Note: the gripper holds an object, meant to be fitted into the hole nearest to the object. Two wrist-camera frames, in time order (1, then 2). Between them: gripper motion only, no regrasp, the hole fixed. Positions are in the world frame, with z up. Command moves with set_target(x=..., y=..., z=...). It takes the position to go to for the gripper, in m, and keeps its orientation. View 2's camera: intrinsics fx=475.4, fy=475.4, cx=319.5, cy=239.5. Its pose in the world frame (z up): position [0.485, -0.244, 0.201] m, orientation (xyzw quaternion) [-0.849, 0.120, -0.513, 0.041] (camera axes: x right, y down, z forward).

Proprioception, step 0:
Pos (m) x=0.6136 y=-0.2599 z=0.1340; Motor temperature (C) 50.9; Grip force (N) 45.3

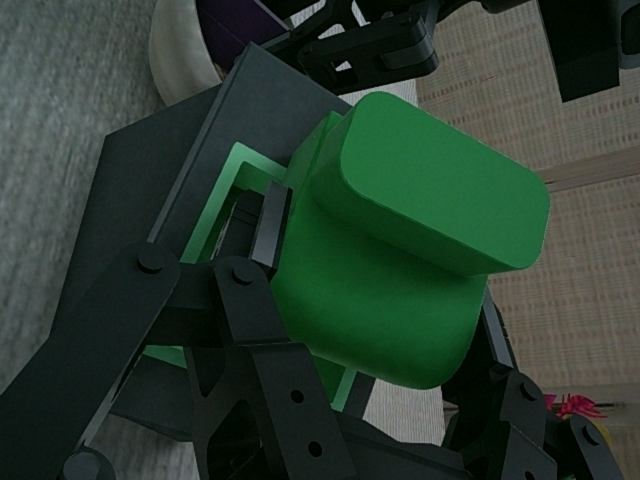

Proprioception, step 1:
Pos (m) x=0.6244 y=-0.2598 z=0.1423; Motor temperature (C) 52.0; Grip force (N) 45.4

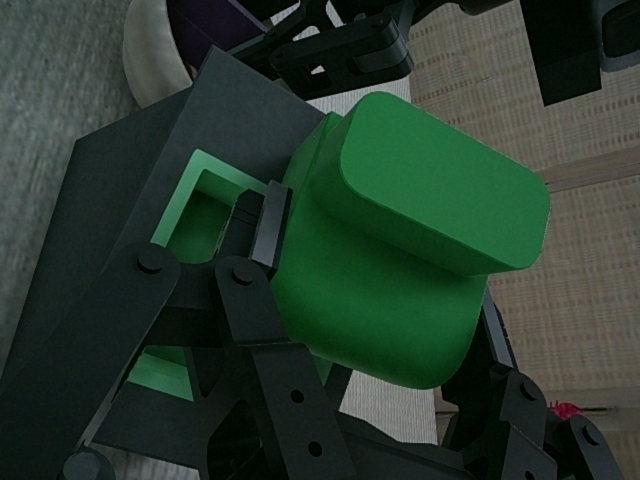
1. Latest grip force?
45.4 N
